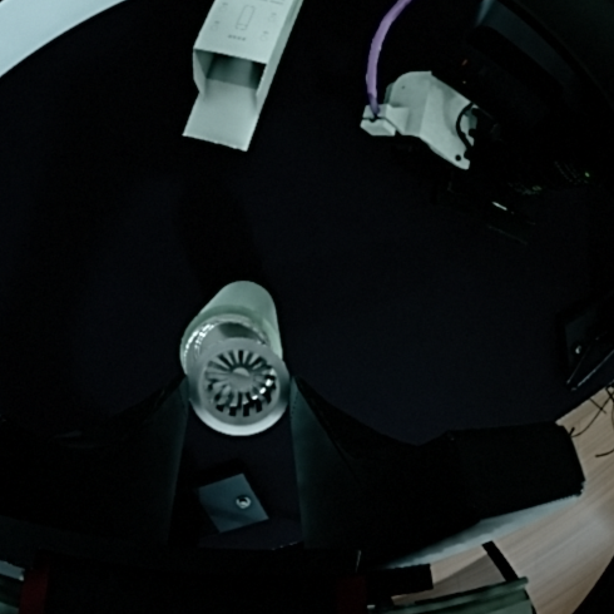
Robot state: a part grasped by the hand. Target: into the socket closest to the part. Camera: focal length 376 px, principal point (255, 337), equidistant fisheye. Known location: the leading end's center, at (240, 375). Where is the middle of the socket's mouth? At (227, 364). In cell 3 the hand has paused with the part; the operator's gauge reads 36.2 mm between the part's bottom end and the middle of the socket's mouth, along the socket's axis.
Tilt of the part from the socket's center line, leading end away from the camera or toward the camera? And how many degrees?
away, 1°

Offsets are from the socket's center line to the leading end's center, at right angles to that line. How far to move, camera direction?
8.7 mm away from the camera.

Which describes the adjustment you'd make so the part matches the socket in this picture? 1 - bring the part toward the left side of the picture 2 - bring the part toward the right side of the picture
1

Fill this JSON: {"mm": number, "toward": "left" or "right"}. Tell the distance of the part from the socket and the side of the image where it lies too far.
{"mm": 7.4, "toward": "right"}
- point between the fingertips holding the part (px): (238, 371)
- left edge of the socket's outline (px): (185, 353)
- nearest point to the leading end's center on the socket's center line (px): (220, 389)
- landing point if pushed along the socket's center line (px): (244, 352)
